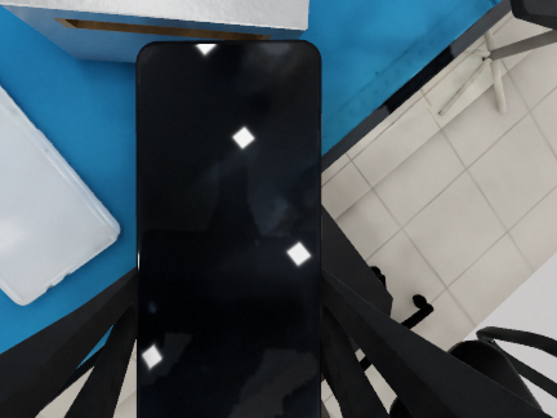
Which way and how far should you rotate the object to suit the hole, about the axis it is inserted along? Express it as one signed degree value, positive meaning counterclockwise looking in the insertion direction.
-8.0°

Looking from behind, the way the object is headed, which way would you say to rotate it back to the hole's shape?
Clockwise.

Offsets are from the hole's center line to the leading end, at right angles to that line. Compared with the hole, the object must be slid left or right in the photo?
Left

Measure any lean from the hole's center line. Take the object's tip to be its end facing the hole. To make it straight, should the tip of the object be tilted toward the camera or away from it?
The tip should be tilted 4.8° toward the camera.

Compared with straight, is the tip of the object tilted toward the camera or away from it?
The tip is tilted 4.8° away from the camera.

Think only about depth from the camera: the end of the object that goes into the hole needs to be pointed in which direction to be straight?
Toward the camera
